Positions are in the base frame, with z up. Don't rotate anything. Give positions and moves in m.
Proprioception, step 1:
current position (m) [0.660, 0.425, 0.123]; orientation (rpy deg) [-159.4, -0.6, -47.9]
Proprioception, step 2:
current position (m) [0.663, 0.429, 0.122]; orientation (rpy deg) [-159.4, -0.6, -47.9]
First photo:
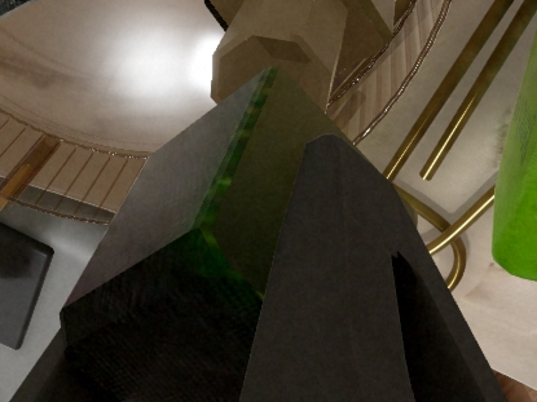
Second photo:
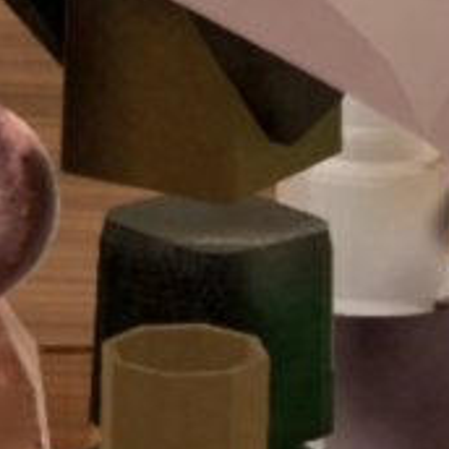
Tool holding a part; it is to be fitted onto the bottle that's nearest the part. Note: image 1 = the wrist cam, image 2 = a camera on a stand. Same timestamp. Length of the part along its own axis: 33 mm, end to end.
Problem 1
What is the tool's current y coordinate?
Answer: 0.429 m

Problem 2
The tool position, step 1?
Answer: [0.660, 0.425, 0.123]

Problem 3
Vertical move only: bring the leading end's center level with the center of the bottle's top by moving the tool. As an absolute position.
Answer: [0.663, 0.429, 0.093]
